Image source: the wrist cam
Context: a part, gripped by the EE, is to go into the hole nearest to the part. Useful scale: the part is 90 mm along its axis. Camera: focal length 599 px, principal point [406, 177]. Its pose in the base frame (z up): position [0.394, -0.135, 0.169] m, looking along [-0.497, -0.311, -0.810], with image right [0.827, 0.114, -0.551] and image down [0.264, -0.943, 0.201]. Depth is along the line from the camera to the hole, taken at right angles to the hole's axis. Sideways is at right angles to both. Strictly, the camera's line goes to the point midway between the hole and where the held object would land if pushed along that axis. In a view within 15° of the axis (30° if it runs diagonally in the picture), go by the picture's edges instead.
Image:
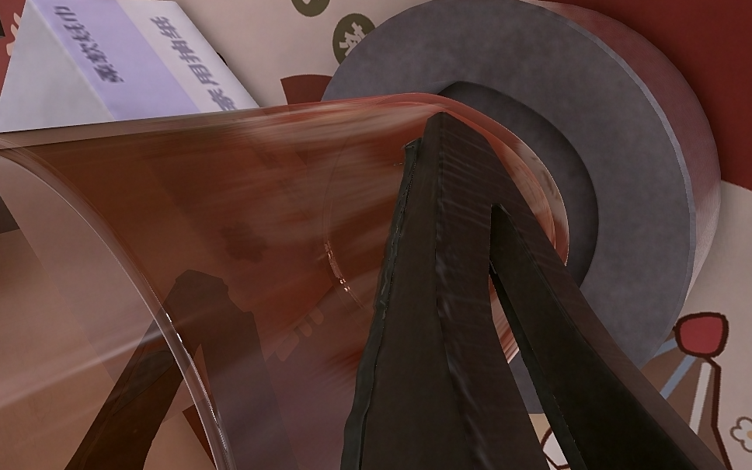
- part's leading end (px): [434, 231]
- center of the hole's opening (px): [463, 216]
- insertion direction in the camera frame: [0.55, -0.20, 0.81]
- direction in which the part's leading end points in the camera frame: [0.54, -0.19, 0.82]
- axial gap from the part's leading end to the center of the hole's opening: 13 mm
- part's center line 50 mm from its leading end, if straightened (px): [281, 313]
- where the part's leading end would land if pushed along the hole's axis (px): [460, 217]
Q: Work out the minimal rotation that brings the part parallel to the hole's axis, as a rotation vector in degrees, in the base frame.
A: [1, -1, 0]
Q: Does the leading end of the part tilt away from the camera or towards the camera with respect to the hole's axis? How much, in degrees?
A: away, 1 degree
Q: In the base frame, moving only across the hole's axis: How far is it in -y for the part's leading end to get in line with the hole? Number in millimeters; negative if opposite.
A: -1
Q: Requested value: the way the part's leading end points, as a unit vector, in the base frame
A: [-0.01, -0.02, -1.00]
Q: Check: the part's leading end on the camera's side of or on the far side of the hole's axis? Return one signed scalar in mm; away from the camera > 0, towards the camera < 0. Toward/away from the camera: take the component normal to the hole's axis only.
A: 1
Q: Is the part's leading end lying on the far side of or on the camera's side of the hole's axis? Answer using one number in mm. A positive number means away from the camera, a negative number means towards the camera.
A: 1
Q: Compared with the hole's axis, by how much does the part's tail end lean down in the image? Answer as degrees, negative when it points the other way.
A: 0
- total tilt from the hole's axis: 1 degree
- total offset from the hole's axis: 1 mm
